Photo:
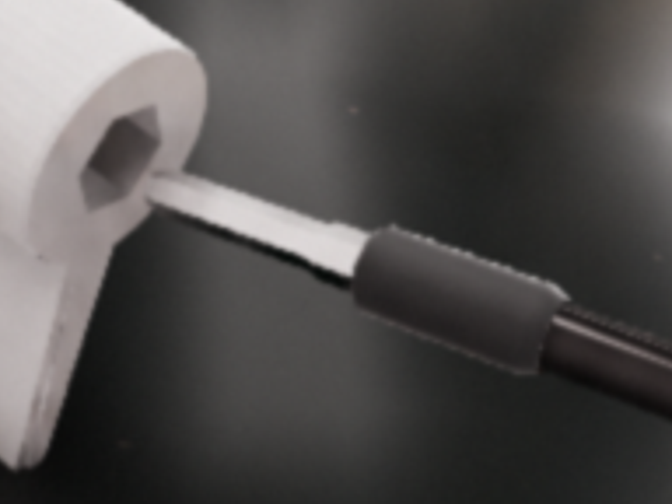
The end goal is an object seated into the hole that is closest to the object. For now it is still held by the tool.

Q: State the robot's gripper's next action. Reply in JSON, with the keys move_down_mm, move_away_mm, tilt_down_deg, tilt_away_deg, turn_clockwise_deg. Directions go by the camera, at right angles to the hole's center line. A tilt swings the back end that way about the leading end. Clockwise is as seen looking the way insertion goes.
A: {"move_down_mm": -0.3, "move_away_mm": -2.7, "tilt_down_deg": 13, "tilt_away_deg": 4, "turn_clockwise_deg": 0}
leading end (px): (152, 186)
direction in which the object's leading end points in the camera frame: [-0.87, -0.33, 0.36]
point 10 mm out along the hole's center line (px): (213, 226)
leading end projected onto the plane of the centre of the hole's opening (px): (131, 171)
